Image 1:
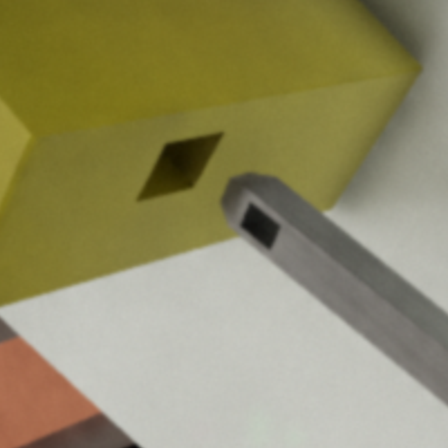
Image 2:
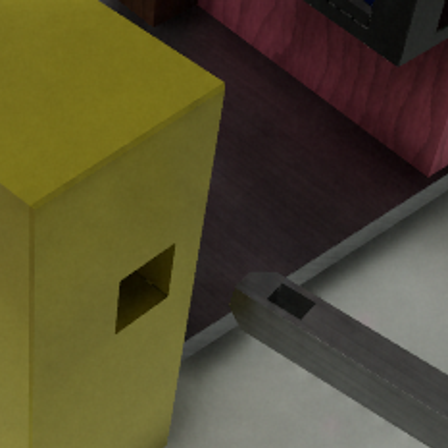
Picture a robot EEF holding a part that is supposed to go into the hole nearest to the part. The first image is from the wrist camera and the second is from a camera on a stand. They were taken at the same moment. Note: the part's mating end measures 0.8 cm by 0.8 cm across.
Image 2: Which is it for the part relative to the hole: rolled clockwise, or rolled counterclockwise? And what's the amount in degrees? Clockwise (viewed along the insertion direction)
clockwise, 2°

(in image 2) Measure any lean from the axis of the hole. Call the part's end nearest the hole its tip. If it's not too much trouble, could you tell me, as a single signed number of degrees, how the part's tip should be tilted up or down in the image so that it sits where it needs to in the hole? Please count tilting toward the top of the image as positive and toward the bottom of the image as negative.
+5°

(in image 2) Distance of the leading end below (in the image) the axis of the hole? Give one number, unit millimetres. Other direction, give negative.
-9.5

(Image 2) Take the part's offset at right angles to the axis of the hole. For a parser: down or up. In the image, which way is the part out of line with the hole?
up

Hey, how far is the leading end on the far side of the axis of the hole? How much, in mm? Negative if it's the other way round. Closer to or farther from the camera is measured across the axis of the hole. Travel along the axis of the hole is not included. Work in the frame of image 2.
+2.4

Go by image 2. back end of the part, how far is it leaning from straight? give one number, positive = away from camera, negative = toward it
+8°
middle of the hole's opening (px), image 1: [180, 166]
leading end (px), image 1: [234, 186]
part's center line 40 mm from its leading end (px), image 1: [422, 338]
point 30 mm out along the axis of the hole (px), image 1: [293, 295]
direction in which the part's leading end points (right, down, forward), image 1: [-0.76, -0.61, 0.24]
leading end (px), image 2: [239, 289]
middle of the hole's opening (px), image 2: [144, 289]
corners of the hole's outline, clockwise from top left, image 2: [119, 281], [175, 242], [168, 296], [114, 335]
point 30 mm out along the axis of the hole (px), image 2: [276, 391]
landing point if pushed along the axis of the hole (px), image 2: [183, 247]
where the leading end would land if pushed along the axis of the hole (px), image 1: [184, 130]

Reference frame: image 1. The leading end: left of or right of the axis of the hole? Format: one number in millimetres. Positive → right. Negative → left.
+4.4
